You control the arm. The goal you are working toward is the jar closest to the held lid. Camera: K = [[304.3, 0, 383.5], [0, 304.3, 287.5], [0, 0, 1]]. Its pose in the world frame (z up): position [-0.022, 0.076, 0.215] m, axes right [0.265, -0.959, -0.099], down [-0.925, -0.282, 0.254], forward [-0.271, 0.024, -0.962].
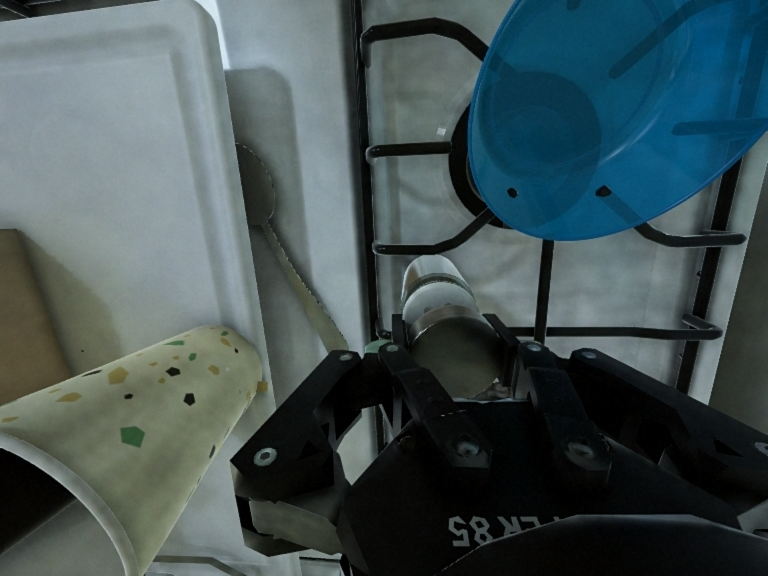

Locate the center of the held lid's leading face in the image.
(449, 345)

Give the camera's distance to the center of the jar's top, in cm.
15.7 cm

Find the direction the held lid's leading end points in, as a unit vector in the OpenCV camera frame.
[-0.01, -0.32, 0.95]

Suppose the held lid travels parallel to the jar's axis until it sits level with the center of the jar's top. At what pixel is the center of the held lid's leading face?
(447, 340)

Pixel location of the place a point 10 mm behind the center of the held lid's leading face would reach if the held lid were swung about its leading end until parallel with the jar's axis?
(451, 355)

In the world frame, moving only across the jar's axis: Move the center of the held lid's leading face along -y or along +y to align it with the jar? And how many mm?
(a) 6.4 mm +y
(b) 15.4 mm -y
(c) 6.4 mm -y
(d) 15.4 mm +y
a

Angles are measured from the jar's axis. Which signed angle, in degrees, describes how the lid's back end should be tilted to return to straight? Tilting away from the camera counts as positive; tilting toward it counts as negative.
-5°

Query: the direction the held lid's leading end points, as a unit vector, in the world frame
[0.03, 0.12, -0.99]

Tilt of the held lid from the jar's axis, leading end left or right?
Left

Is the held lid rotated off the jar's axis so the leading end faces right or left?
Left

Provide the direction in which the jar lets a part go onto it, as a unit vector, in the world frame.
[0.00, 0.00, -1.00]

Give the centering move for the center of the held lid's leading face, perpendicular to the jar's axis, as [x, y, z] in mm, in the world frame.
[8.2, 6.4, 0.0]

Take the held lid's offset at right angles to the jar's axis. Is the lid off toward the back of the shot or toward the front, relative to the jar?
Toward the back

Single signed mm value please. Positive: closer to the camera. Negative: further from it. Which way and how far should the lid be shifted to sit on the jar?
10.3

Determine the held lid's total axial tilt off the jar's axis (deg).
7
